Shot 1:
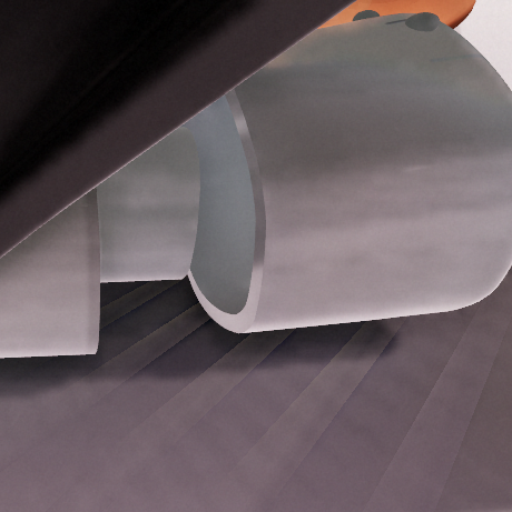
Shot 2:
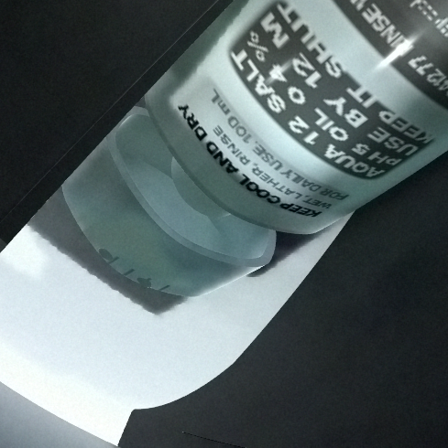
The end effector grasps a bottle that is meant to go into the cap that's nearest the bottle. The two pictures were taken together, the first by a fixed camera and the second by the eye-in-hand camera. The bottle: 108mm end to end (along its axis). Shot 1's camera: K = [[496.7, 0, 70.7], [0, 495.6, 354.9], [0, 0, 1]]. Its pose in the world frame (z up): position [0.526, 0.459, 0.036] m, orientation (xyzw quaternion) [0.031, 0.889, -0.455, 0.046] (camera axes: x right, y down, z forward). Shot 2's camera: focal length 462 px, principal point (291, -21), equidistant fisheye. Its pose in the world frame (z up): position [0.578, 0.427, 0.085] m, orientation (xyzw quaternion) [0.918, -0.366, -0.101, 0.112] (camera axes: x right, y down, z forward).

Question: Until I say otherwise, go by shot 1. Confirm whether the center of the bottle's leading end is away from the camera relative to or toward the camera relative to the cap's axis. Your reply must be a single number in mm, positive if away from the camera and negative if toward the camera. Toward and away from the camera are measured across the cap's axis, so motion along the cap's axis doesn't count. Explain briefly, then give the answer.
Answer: Shot 1: leading end at (180, 206), cap at (199, 186)
Shot 2: leading end at (207, 178), cap at (195, 189)
Let g be the gap along the axis, d the offset away from shot 1's camera, and s the offset downward in shot 1
s ≈ 2.1 mm
In shot 1 it looks 2.5 mm out along the axis: 0.97 g + 0.24 d = 2.5
In shot 2 it looks -0.4 mm across the axis (down is positive): 0.76 d - 0.65 s = -0.4
Solving: g = 2.3 mm, d = 1.3 mm
Final answer: 1.3
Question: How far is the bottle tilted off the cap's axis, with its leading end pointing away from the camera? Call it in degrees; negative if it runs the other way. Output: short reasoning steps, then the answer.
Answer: If it were straight, the bottle would be seen about 78° from end-on
It's seen about 74° from end-on
Its rear end leans 78 - 74 = 4° toward the camera, so its leading end points away from the camera
Final answer: 4
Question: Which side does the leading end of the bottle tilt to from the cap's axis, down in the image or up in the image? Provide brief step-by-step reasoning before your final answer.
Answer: Leading end at (180, 206)
10 mm back along its center line: (100, 209)
If it were straight, that would be at (100, 216)
The difference has a component of 7.0 px up in the image
At about 8.29 px/mm, that's 7.0 / 8.29 = 0.8 mm
Its rear end leans asin(0.8 / 10) = 5° that way, so its leading end points down in the image
Final answer: Down
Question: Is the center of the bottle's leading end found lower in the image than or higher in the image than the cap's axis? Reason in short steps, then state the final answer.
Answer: Leading end at (180, 206), cap at (199, 186)
Gap along the axis ≈ 2.2 mm
Pushed straight in, it lands at (197, 204)
Its miss has a component of 17.8 px down in the image
Scale that way ≈ 8.46 px/mm
Offset = 17.8 / 8.46 = 2.1 mm
Final answer: Lower
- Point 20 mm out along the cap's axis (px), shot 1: (36, 206)
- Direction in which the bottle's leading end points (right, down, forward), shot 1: [1.00, -0.05, 0.05]
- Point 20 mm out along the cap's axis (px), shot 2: (259, 141)
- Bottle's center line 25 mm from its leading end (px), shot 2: (284, 119)
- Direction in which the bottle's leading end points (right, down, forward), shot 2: [-0.65, 0.66, 0.37]
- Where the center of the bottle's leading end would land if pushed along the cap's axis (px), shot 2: (200, 183)
